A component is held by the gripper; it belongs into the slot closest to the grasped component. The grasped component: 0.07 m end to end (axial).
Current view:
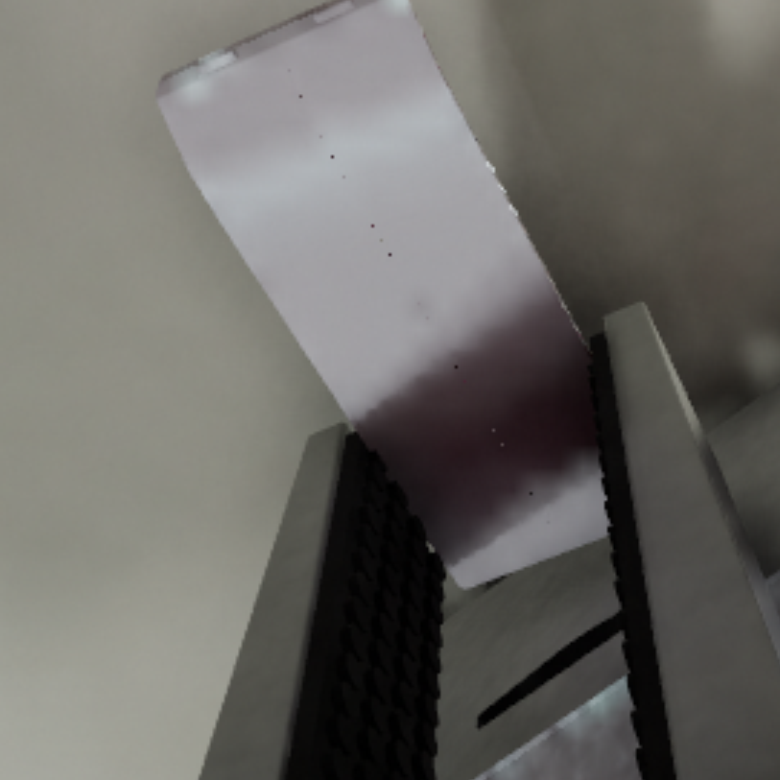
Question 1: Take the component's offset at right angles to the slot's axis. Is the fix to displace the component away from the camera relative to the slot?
No

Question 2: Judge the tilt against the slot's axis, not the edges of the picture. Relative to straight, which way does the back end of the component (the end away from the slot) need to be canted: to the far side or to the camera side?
Far side

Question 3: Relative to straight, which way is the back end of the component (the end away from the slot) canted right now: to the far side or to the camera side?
Camera side

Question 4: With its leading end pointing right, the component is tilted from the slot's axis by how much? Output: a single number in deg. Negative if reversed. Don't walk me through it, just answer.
-8

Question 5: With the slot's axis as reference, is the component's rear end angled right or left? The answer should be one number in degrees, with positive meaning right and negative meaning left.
8
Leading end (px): (565, 545)
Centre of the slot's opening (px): (574, 651)
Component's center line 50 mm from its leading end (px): (368, 203)
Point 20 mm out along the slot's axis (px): (451, 512)
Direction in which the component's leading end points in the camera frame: [0.41, 0.79, 0.46]
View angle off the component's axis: 48 deg
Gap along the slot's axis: 4.1 mm
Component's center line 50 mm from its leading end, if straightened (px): (270, 209)
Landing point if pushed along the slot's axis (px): (588, 571)
